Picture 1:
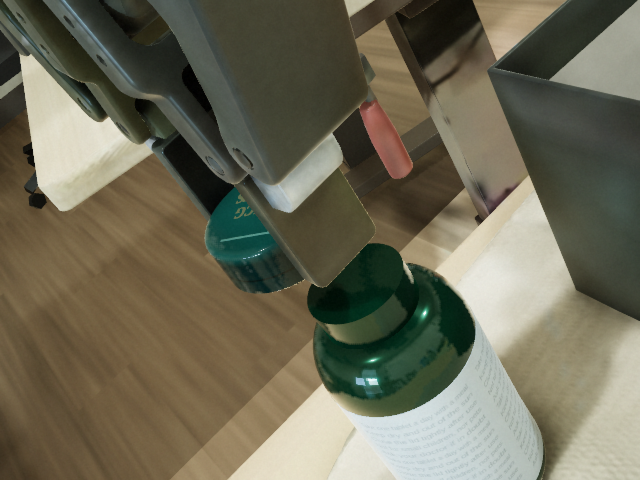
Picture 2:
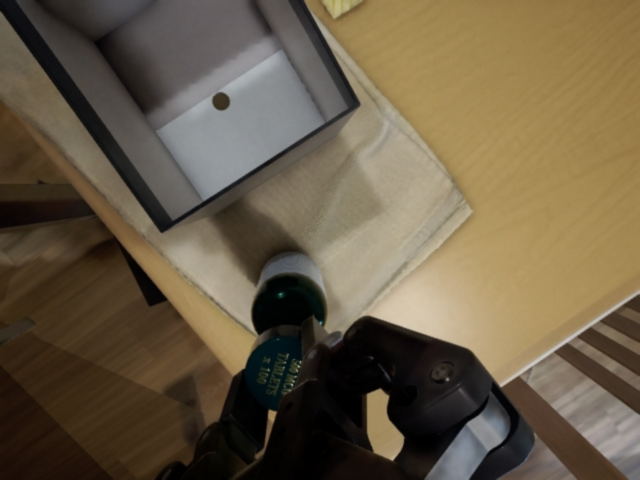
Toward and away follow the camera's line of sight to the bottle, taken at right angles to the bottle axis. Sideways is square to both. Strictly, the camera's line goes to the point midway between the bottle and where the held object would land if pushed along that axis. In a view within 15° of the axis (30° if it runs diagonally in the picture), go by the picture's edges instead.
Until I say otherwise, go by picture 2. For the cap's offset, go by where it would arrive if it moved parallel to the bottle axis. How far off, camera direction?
8.3 mm too far from the camera.
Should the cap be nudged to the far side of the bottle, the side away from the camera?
No
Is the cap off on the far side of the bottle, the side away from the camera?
Yes
